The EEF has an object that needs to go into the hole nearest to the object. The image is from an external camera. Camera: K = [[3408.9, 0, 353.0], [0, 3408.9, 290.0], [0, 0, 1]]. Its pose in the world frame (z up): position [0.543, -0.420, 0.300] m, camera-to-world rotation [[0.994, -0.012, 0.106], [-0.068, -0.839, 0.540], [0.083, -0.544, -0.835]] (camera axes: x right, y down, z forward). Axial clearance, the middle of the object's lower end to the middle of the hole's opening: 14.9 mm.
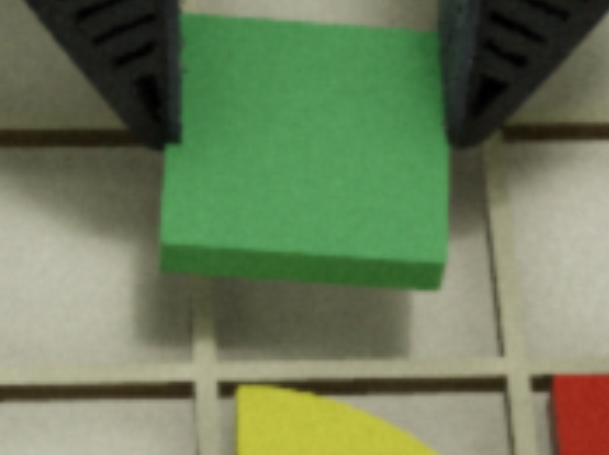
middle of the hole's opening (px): (351, 240)
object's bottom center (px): (305, 164)
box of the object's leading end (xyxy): [157, 42, 445, 291]
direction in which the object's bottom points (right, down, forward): [-0.08, 0.53, 0.84]
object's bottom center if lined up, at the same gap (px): (364, 152)
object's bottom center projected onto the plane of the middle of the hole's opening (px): (294, 251)
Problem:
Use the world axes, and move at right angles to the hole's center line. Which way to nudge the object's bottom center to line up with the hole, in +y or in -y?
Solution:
+y
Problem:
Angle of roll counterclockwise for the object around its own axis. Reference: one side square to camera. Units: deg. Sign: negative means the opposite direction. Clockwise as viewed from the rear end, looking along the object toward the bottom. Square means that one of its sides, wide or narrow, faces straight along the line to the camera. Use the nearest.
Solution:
+4
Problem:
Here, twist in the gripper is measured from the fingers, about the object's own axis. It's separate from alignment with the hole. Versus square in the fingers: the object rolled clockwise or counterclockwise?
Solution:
clockwise
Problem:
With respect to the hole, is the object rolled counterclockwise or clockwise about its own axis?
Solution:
clockwise
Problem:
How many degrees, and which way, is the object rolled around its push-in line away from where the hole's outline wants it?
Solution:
6° clockwise.
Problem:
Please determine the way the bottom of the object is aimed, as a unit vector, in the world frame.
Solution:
[0.00, 0.01, -1.00]
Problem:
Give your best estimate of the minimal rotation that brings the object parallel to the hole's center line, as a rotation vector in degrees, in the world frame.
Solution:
[-1, 0, 0]
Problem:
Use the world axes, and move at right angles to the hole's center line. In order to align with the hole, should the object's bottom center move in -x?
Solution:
no
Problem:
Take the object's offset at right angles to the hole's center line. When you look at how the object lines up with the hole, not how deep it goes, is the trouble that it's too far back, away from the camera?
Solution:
No
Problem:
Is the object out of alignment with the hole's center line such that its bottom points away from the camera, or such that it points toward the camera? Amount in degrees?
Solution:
away, 1 degree
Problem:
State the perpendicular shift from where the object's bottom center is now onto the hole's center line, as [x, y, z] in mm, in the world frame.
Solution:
[5.8, 1.3, 0.0]
